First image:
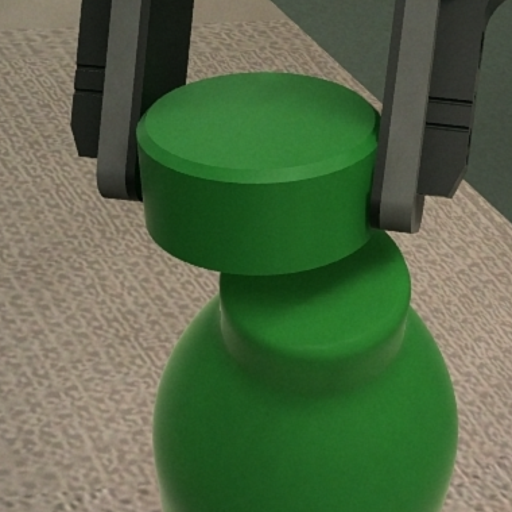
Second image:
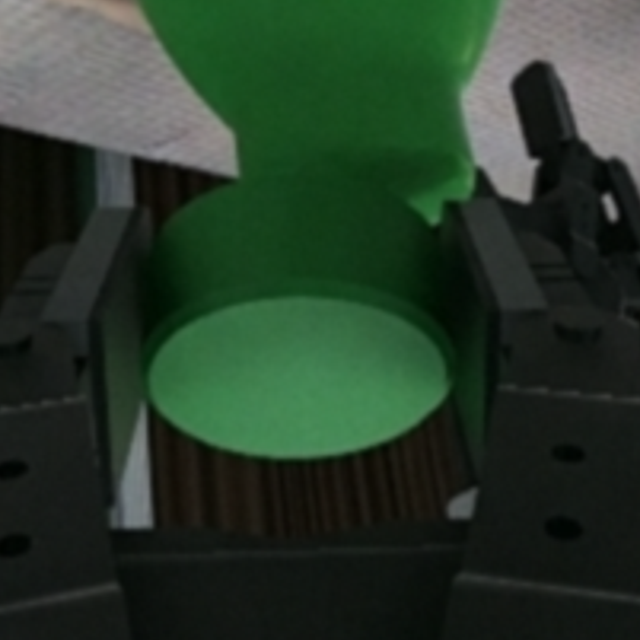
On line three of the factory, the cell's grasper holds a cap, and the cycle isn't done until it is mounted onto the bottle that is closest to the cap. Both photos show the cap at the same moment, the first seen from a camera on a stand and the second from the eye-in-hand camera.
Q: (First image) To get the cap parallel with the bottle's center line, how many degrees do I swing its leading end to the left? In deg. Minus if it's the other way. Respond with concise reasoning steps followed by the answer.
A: Leading end at (263, 210)
10 mm back along its center line: (261, 157)
If it were straight, that would be at (263, 169)
The difference has a component of 2.4 px to the left
At about 6.1 px/mm, that's 2.4 / 6.1 = 0.4 mm
Its rear end leans asin(0.4 / 10) = 2° that way, so its leading end points to the right
So: 2

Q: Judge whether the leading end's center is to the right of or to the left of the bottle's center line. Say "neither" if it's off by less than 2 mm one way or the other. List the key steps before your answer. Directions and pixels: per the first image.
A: Leading end at (263, 210), bottle at (316, 273)
Gap along the axis ≈ 10.0 mm
Pushed straight on, it lands at (263, 248)
Its miss has a component of 53.7 px to the left
Scale that way ≈ 5.67 px/mm
Offset = 53.7 / 5.67 = 9.5 mm
So: Left

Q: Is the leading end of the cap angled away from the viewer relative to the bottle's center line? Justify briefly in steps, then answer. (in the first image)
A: If it were straight, the cap would be seen about 42° from end-on
It's seen about 60° from end-on
Its rear end leans 60 - 42 = 18° away from the viewer, so its leading end points toward the viewer
So: No

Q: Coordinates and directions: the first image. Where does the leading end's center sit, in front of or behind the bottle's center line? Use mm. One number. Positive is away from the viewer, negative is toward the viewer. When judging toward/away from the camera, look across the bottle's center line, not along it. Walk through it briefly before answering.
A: The first image: leading end at (263, 210), bottle at (316, 273)
The second image: leading end at (297, 271), bottle at (361, 204)
Let g be the gap along the axis, d the offset away from the first image's camera, and s the offset to the right in the first image
s ≈ -9.5 mm
In the first image it looks 10.0 mm out along the axis: 0.63 g + 0.78 d + 0.03 s = 10.0
In the second image it looks 7.6 mm out along the axis: 0.92 g - 0.38 d - 0.04 s = 7.6
Solving: g = 10.0 mm, d = 5.1 mm
So: 5.1
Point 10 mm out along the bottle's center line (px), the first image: (318, 235)
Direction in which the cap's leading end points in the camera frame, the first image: [-0.01, 0.84, 0.54]
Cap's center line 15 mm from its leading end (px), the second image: (297, 367)
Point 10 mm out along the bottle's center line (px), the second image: (371, 270)
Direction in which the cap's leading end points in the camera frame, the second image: [-0.03, -0.70, 0.72]
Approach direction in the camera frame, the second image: [-0.13, -0.87, 0.47]
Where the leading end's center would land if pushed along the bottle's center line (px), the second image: (289, 203)

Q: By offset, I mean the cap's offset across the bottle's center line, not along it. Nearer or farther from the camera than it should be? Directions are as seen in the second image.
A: nearer

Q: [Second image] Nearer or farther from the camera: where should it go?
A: farther
